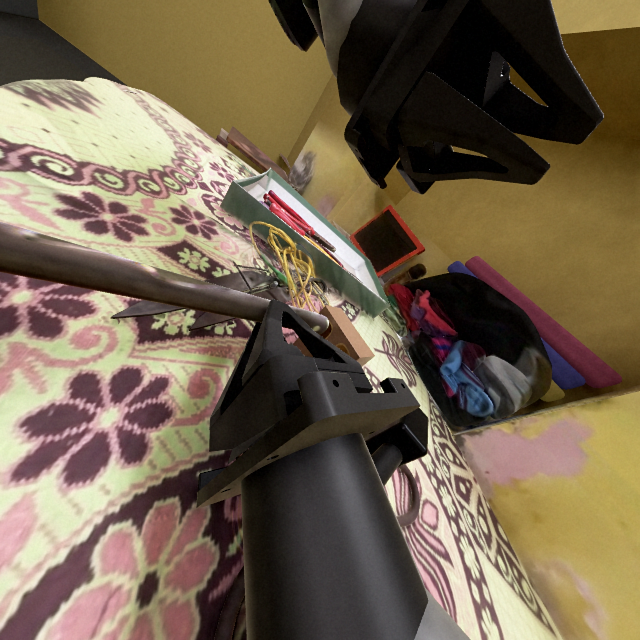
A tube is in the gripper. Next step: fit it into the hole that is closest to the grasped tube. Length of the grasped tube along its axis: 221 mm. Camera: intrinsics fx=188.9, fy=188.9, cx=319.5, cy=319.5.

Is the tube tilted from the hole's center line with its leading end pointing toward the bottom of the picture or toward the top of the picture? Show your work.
Leading end at (322,325)
50 mm back along its center line: (280,315)
If it were straight, that would be at (281,321)
The difference has a component of 5.8 px toward the top of the picture
At about 1.22 px/mm, that's 5.8 / 1.22 = 4.8 mm
Its rear end leans asin(4.8 / 50) = 6° that way, so its leading end points toward the bottom of the picture
Final answer: Down
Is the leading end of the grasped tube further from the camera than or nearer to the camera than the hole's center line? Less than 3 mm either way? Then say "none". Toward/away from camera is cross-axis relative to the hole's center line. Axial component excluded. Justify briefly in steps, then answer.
Leading end at (322,325), hole at (323,329)
Gap along the axis ≈ 2.1 mm
Pushed straight in, it lands at (324,325)
Its miss has a component of 0.4 px nearer to the camera
Scale that way ≈ 0.74 px/mm
Offset = 0.4 / 0.74 = 0.5 mm
Final answer: none
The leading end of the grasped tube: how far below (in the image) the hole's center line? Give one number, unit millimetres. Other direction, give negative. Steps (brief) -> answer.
Leading end at (322,325), hole at (323,329)
Gap along the axis ≈ 2.1 mm
Pushed straight in, it lands at (324,325)
Its miss has a component of 4.0 px toward the top of the picture
Scale that way ≈ 0.99 px/mm
Offset = 4.0 / 0.99 = 4.0 mm
Final answer: -4.0
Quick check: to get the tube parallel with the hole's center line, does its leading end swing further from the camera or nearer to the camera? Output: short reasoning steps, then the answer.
If it were straight, the tube would be seen about 42° from end-on
It's seen about 46° from end-on
Its rear end leans 46 - 42 = 4° further from the camera, so its leading end points nearer to the camera
Final answer: Further
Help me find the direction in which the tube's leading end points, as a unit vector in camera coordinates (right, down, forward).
[0.71, 0.19, 0.68]
